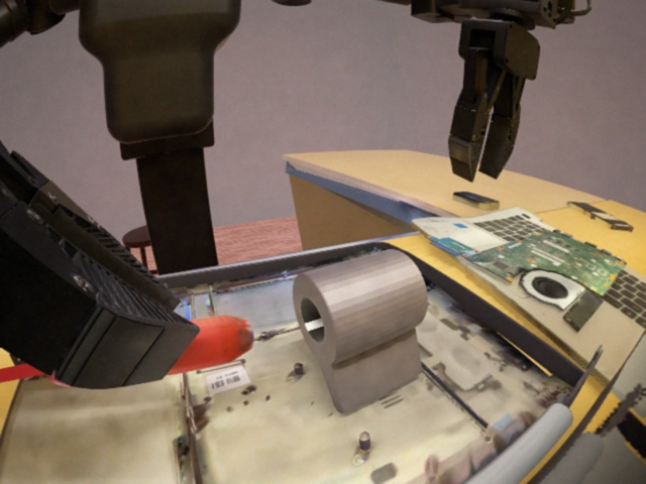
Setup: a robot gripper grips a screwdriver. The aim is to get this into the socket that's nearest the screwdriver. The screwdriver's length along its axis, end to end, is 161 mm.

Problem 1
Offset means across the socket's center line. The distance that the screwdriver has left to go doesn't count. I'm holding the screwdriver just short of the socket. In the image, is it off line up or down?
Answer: up
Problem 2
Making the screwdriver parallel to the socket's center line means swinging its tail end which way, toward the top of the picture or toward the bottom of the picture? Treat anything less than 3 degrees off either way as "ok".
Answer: ok
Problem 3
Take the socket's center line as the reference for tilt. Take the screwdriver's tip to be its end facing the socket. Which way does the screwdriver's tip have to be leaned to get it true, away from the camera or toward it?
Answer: Toward
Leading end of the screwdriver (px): (249, 331)
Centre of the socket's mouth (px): (312, 320)
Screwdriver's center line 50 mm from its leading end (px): (138, 355)
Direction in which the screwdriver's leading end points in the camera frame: [0.77, -0.07, 0.64]
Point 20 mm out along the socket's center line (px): (273, 332)
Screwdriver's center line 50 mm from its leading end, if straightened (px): (142, 359)
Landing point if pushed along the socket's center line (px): (309, 313)
